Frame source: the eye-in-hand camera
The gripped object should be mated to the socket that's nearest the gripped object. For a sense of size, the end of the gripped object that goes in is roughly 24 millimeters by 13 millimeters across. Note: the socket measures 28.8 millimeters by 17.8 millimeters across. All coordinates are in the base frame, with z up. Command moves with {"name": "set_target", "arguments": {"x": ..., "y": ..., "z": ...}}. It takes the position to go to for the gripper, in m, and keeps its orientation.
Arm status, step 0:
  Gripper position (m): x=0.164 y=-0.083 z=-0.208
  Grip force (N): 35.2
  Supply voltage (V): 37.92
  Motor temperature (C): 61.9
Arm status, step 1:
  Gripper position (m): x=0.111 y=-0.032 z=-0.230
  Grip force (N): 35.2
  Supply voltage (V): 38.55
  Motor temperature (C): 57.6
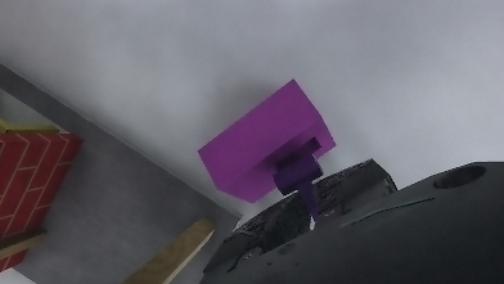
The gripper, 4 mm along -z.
{"name": "set_target", "arguments": {"x": 0.111, "y": -0.032, "z": -0.234}}
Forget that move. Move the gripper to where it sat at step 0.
{"name": "set_target", "arguments": {"x": 0.164, "y": -0.083, "z": -0.208}}
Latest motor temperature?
57.6 C
